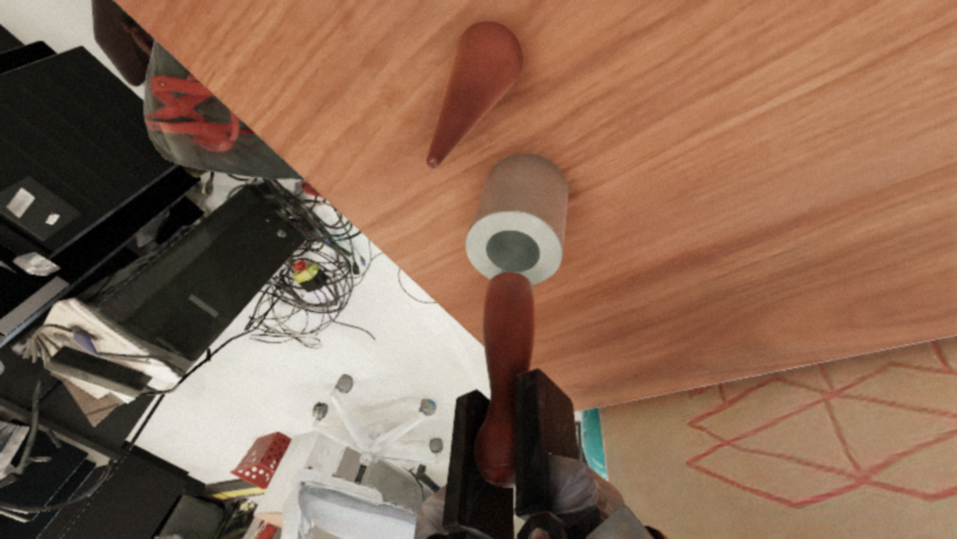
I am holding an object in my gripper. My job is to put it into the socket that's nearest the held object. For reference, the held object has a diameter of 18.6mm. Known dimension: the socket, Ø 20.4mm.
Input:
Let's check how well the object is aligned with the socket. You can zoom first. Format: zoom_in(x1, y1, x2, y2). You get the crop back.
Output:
zoom_in(350, 150, 650, 450)
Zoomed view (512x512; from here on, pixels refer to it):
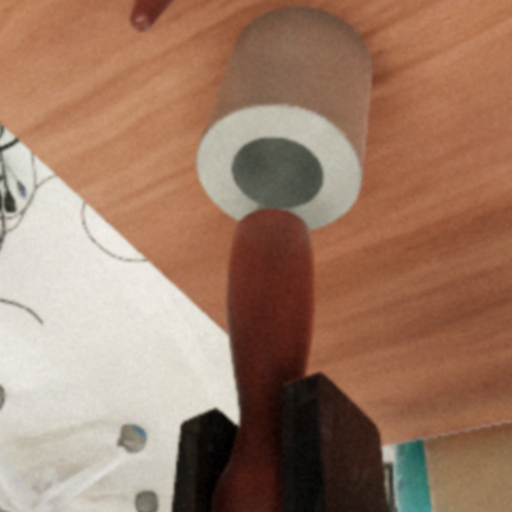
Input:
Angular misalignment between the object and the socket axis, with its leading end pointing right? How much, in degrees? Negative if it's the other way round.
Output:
-8
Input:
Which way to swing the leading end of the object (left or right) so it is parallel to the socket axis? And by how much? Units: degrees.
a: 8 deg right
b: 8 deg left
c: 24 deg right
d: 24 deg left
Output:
a
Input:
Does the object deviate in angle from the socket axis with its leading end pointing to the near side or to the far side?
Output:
far side
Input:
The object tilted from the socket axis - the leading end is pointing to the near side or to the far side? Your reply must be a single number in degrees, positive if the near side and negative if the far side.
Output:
-3
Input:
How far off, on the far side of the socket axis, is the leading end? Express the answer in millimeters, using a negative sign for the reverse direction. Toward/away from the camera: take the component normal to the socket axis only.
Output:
12
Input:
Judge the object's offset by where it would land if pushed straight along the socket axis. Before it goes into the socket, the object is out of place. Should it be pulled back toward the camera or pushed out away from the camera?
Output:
Pulled back
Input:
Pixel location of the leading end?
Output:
[271, 236]
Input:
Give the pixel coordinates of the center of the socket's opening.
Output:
[277, 174]
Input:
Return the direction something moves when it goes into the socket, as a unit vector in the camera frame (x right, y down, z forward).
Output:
[0.20, -0.67, 0.71]
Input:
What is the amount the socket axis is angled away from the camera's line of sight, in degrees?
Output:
41 deg
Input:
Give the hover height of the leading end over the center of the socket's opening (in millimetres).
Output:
8 mm
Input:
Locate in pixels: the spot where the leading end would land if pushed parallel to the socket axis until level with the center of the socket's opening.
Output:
[276, 212]
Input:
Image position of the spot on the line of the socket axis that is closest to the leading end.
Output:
[271, 197]
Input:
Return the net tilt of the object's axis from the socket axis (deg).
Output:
8 deg
